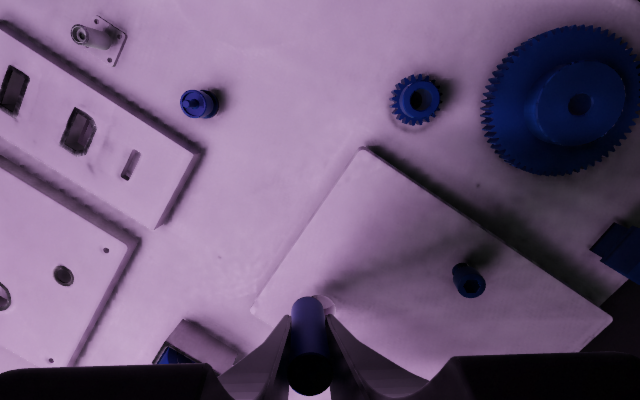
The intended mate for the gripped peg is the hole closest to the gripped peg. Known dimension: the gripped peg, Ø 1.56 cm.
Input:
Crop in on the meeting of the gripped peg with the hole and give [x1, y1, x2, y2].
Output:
[230, 180, 450, 400]
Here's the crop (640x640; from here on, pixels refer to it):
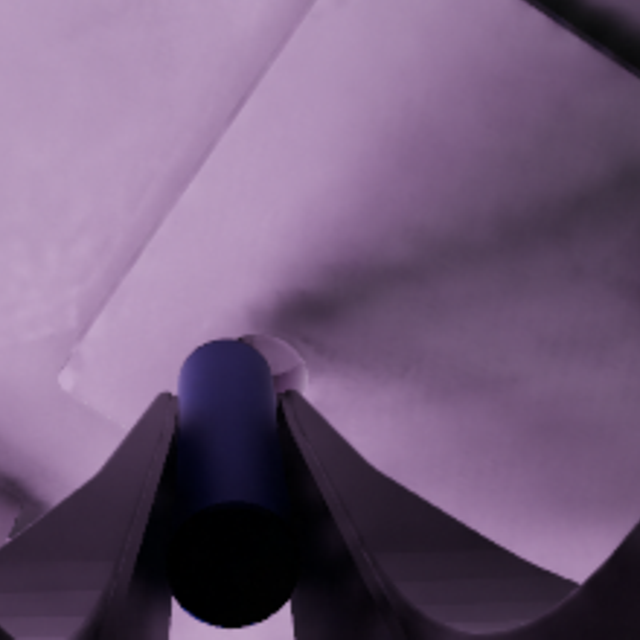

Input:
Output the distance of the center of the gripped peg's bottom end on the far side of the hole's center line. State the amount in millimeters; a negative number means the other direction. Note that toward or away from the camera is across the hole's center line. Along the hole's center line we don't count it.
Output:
-8

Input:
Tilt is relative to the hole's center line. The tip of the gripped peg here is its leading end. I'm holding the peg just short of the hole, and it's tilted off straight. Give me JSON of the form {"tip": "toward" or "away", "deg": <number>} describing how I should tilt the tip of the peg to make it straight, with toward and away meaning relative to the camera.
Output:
{"tip": "toward", "deg": 11}

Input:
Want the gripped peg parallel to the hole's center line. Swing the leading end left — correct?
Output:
no

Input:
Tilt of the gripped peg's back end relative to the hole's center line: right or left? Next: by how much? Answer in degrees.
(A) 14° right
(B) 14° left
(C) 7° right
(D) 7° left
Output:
C
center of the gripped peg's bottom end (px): [225, 383]
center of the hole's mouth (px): [259, 376]
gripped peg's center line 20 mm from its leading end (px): [227, 443]
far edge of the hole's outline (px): [251, 416]
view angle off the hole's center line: 33°
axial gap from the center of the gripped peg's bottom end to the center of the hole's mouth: 15 mm
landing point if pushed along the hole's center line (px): [235, 334]
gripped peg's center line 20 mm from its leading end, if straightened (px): [208, 463]
